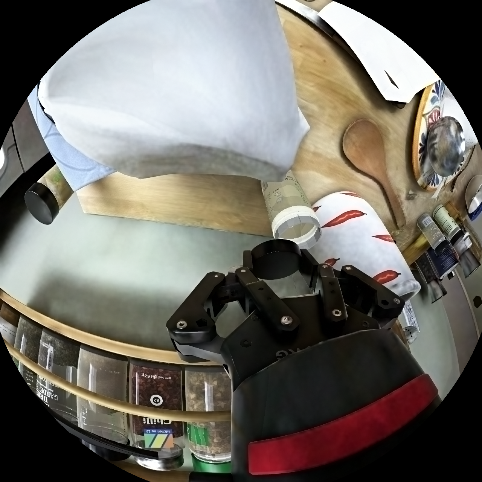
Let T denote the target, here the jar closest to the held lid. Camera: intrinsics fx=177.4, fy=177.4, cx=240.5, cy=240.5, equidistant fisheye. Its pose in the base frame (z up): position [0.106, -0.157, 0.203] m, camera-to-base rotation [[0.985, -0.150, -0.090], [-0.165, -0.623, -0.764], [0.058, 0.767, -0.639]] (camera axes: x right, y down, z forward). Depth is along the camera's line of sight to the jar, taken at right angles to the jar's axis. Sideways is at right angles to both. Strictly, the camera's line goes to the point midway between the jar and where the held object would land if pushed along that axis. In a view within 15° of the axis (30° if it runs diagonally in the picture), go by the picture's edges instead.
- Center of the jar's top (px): [299, 239]
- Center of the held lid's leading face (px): [274, 256]
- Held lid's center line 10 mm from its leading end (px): [276, 264]
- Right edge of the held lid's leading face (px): [299, 249]
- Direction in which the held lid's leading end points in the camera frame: [-0.04, -0.76, 0.65]
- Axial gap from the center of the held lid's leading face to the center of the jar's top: 4.1 mm
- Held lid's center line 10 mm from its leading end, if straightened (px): [276, 264]
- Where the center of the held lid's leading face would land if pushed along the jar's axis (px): [273, 252]
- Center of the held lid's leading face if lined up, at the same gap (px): [301, 242]
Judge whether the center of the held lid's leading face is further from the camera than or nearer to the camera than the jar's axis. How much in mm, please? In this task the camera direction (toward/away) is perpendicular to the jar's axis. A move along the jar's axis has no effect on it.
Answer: 9.9 mm further
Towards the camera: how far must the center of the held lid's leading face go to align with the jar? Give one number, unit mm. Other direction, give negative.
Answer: 9.9
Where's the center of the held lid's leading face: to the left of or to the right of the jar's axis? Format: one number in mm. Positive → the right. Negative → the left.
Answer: -27.5
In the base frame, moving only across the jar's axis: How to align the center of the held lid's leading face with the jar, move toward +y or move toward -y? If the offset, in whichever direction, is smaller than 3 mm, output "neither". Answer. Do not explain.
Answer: +y
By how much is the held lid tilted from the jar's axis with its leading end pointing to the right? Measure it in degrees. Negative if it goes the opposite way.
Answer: 1
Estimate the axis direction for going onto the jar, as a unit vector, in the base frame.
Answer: [0.00, 0.00, -1.00]
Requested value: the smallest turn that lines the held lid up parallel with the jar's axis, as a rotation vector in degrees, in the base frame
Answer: [1, 1, 0]
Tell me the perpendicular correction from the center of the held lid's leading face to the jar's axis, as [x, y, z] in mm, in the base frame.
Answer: [25.0, 15.0, 0.0]
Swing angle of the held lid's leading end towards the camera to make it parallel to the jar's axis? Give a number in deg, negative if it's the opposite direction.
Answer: 1
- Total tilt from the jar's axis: 1°
